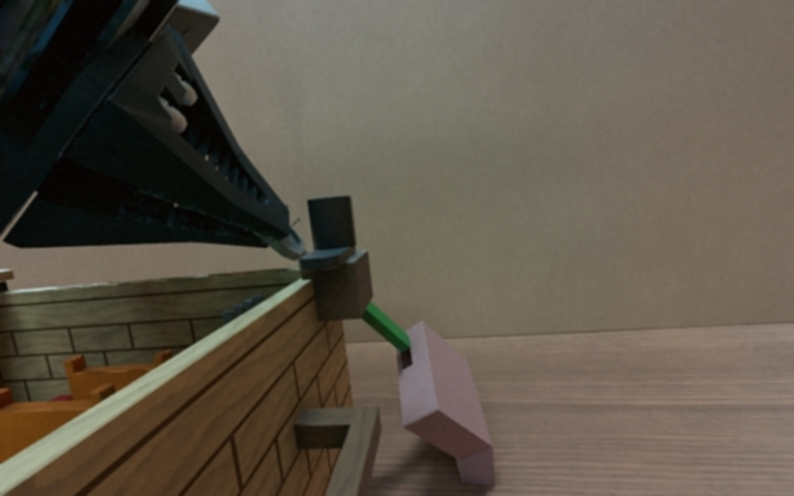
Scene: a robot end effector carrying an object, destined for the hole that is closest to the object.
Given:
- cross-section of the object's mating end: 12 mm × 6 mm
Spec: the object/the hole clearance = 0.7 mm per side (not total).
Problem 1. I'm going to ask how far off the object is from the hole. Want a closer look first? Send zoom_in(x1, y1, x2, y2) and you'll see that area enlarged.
zoom_in(360, 310, 470, 420)
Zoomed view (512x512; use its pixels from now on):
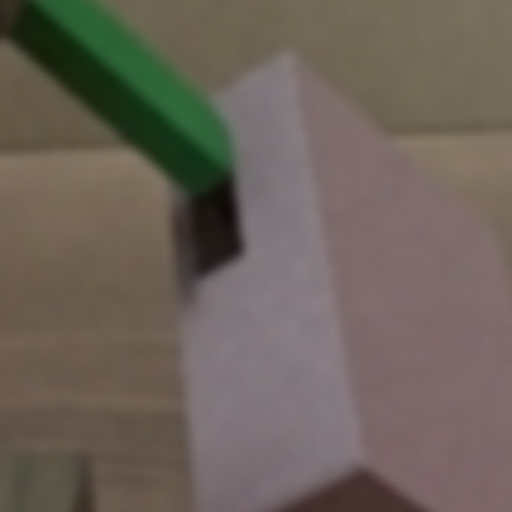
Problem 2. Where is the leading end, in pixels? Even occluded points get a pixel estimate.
[215, 162]
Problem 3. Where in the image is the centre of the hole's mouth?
[215, 222]
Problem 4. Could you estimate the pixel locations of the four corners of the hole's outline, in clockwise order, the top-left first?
[187, 191], [233, 164], [244, 254], [196, 282]
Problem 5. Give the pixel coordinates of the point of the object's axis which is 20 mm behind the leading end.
[111, 70]
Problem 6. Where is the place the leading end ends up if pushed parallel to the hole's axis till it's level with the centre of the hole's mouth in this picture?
[233, 176]
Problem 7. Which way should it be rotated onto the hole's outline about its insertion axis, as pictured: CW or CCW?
CW
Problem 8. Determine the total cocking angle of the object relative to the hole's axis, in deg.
4.9
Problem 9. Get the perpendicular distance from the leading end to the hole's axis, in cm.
0.6
